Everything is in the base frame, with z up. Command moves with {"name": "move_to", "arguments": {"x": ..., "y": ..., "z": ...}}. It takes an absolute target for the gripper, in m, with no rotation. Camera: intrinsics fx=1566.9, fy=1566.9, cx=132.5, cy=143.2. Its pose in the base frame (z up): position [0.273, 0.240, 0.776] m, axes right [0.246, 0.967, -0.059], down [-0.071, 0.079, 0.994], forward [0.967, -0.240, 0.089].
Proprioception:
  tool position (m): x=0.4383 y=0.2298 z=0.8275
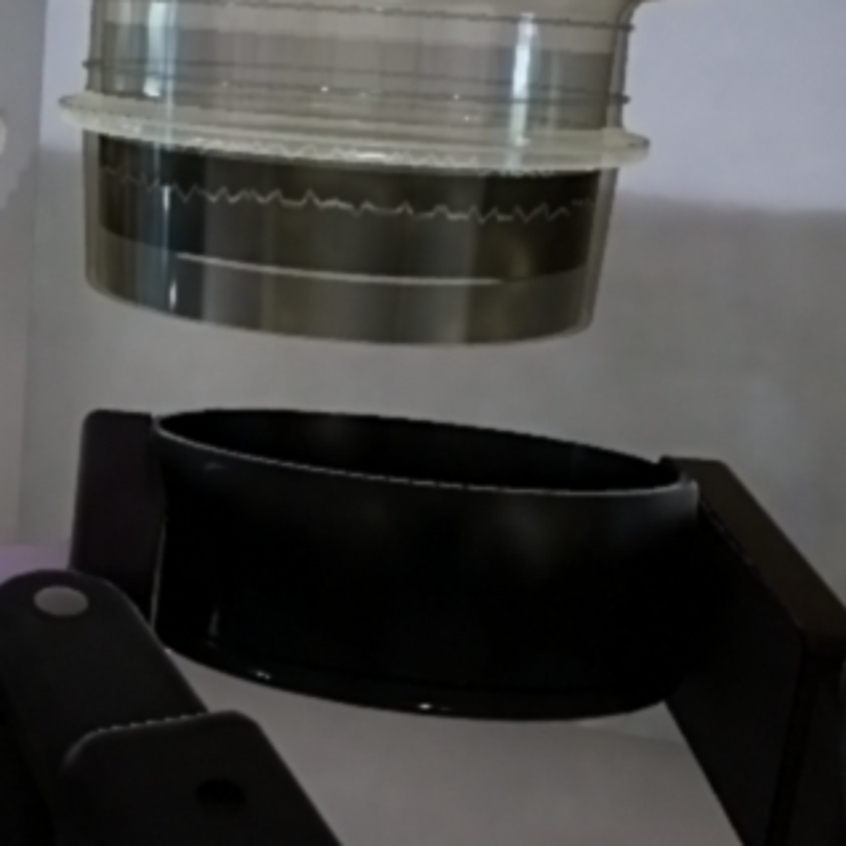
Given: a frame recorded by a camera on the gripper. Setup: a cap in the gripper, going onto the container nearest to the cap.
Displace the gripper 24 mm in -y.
{"name": "move_to", "arguments": {"x": 0.4383, "y": 0.2058, "z": 0.8275}}
